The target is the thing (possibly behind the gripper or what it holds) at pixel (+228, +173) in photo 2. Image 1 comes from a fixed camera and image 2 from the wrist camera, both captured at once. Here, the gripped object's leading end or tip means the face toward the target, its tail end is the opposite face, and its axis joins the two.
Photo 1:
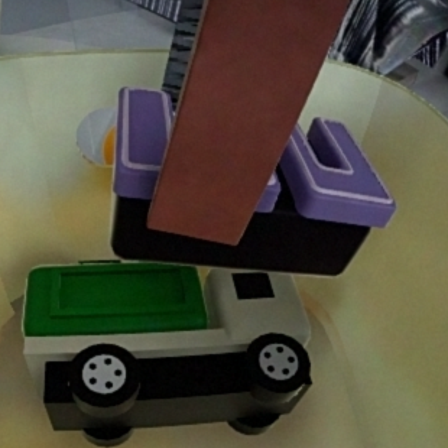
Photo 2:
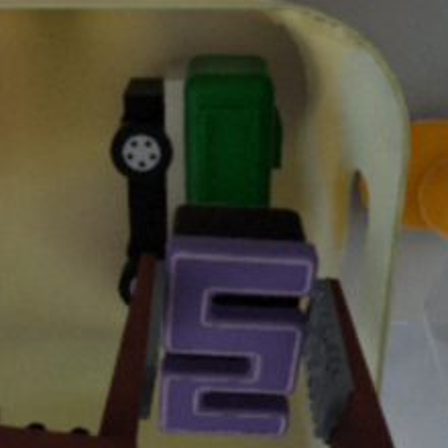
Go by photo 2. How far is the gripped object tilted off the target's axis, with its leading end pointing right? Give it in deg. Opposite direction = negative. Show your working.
Leading end at (228, 289)
20 mm back along its center line: (231, 330)
If it were straight, that would be at (229, 324)
The difference has a component of 0.8 px right
At about 3.43 px/mm, that's 0.8 / 3.43 = 0.2 mm
Its tail end leans asin(0.2 / 20) = 1° that way, so its leading end points left
Answer: -1
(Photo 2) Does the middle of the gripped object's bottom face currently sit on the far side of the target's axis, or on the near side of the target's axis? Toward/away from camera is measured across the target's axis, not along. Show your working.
Photo 2: leading end at (228, 289), target at (228, 173)
Photo 1: leading end at (224, 225), target at (121, 287)
Let g be the gap along the axis, d the offset away from photo 2's camera, and s the offset to the right in photo 2
s ≈ -1.7 mm
In photo 2 it looks 36.5 mm out along the axis: 0.36 g + 0.93 d + 0.01 s = 36.5
In photo 1 it looks 17.4 mm out along the axis: 0.62 g + 0.09 d + 0.78 s = 17.4
Solving: g = 26.0 mm, d = 29.2 mm
Answer: far side
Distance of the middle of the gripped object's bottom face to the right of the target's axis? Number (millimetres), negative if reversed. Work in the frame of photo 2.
-1.7
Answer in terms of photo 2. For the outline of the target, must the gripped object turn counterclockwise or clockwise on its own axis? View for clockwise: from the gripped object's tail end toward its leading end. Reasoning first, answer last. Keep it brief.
Across its leading end, its midline runs from (171, 286) to (284, 292)
Matched to the target, that would run from (171, 289) to (285, 289)
So it's rolled about 4° clockwise
Answer: counterclockwise
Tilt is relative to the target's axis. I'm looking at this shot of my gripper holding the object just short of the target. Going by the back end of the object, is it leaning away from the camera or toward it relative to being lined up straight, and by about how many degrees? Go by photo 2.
Away from the camera, 7°
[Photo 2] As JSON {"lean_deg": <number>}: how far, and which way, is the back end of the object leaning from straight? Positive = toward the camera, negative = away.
{"lean_deg": -7}
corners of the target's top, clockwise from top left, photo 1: (51, 266), (187, 261), (196, 310), (48, 316)
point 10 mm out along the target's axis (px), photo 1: (121, 267)
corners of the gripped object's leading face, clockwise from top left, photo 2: (176, 199), (298, 206), (273, 366), (167, 362)
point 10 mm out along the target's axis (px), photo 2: (228, 184)
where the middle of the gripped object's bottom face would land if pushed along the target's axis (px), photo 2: (226, 251)
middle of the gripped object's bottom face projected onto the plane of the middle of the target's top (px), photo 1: (211, 283)
